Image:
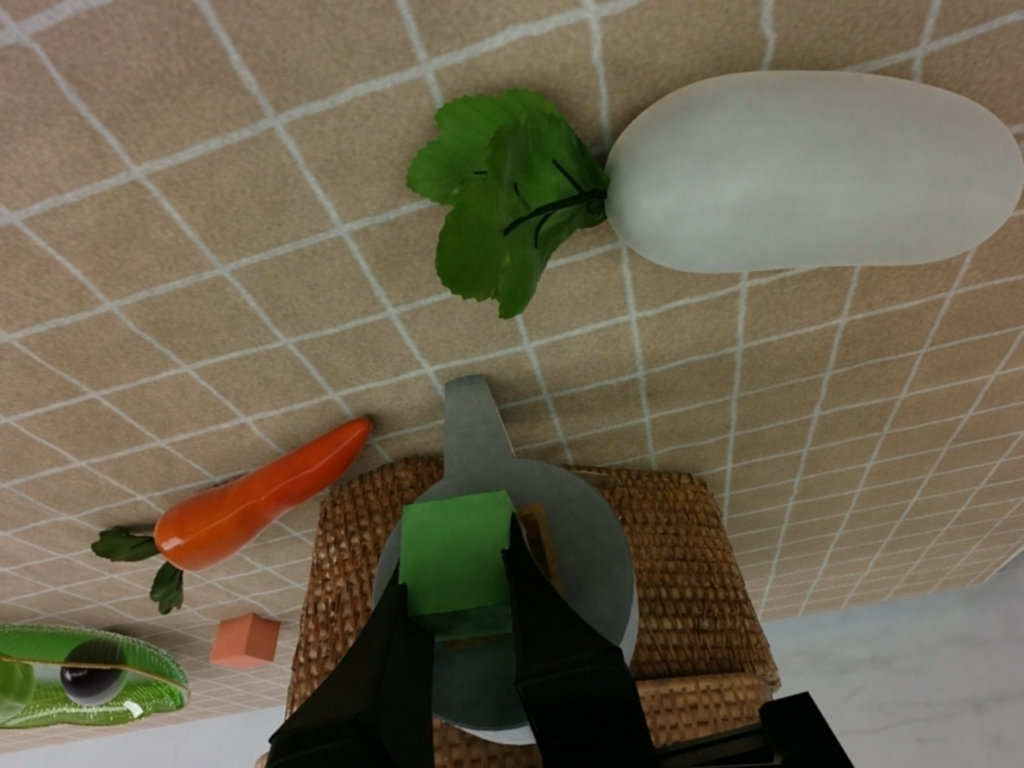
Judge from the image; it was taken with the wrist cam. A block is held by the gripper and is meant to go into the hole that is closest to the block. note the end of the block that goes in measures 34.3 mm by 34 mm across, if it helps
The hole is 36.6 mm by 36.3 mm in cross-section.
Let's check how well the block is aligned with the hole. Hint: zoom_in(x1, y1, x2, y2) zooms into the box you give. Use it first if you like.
zoom_in(300, 448, 620, 768)
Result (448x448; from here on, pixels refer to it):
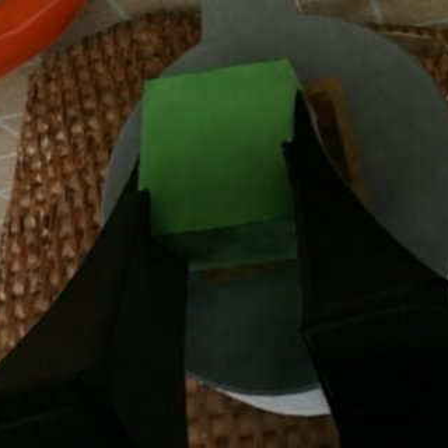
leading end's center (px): (256, 190)
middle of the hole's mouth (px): (276, 173)
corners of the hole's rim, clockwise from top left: (200, 126), (329, 89), (363, 228), (215, 269)
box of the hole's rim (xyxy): [200, 89, 363, 269]
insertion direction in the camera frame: [0.22, 0.62, 0.75]
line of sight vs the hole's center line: 24°
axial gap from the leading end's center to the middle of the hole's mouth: 1.0 mm
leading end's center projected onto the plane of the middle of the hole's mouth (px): (257, 191)
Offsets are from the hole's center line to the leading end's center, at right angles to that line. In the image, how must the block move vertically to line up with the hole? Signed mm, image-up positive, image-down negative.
+4.1 mm
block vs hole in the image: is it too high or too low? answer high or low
low
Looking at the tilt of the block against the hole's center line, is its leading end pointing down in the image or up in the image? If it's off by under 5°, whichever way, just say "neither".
neither
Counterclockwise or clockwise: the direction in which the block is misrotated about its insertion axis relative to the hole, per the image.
clockwise
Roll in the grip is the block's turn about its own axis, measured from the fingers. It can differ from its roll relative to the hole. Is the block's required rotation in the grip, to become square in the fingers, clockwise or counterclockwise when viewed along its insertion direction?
Counterclockwise
